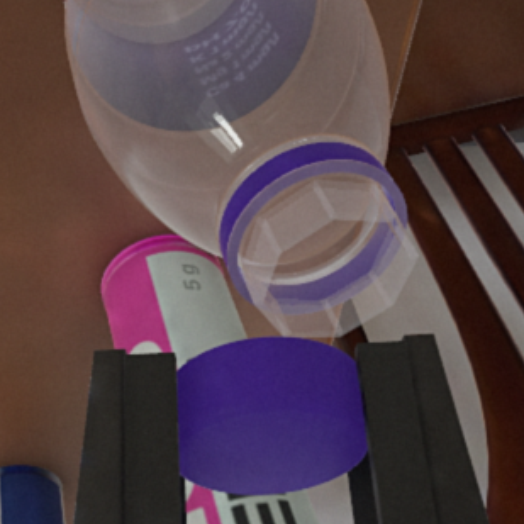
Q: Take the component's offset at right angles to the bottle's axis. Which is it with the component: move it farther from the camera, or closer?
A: Move it closer to the camera, 10.9 mm.
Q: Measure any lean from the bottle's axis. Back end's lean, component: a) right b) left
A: b
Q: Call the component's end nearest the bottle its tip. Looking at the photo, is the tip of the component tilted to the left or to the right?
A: To the right.
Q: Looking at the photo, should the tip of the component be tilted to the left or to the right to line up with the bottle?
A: To the left.
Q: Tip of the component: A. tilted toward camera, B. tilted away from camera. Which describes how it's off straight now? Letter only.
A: A
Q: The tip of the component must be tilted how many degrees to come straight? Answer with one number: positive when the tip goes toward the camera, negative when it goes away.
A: -3.9°
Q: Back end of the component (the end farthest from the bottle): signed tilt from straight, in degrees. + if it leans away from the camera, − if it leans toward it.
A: 3.9°
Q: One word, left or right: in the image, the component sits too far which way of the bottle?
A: left
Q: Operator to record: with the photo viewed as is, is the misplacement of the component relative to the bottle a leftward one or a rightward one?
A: Leftward
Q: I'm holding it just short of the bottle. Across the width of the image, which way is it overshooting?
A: To the left.
